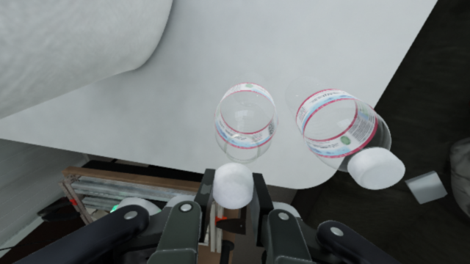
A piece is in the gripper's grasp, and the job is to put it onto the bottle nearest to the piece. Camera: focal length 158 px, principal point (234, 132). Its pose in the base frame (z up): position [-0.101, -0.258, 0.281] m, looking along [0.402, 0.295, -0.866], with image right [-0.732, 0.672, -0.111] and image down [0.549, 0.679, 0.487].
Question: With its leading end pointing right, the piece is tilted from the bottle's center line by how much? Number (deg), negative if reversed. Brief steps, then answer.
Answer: Leading end at (233, 181)
10 mm back along its center line: (233, 189)
If it were straight, that would be at (231, 193)
The difference has a component of 1.3 px right
At about 1.57 px/mm, that's 1.3 / 1.57 = 0.8 mm
Its back end leans asin(0.8 / 10) = 5° that way, so its leading end points left
So: -5

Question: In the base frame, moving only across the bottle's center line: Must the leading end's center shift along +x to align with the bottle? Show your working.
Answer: Move right ≈ 3.0 mm, along [-0.67, 0.75, 0.00]
Move to the far side ≈ -14.1 mm, along [0.75, 0.67, 0.00]
x: 3.0 × -0.67 + -14.1 × 0.75 = -12.6 mm
So: No

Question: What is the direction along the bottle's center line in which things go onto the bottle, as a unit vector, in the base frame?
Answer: [0.00, 0.00, -1.00]

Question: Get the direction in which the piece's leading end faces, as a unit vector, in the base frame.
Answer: [0.30, 0.16, -0.94]

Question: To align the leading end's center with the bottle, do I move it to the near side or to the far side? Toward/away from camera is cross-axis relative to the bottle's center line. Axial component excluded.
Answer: Near side

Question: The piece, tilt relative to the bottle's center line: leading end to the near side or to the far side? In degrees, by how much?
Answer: 19° to the far side

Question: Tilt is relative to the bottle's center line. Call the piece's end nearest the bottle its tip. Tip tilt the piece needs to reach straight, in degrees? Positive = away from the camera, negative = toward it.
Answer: -19°

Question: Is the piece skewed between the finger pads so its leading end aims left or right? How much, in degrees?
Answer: 0°
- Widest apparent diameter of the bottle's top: 32 px
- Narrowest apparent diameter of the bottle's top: 25 px
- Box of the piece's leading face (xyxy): [212, 162, 253, 199]
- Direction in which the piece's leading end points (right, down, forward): [-0.01, -0.19, 0.98]
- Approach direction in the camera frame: [0.11, -0.49, 0.87]
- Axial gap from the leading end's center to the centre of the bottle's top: 8.5 mm
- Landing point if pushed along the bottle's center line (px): (234, 172)
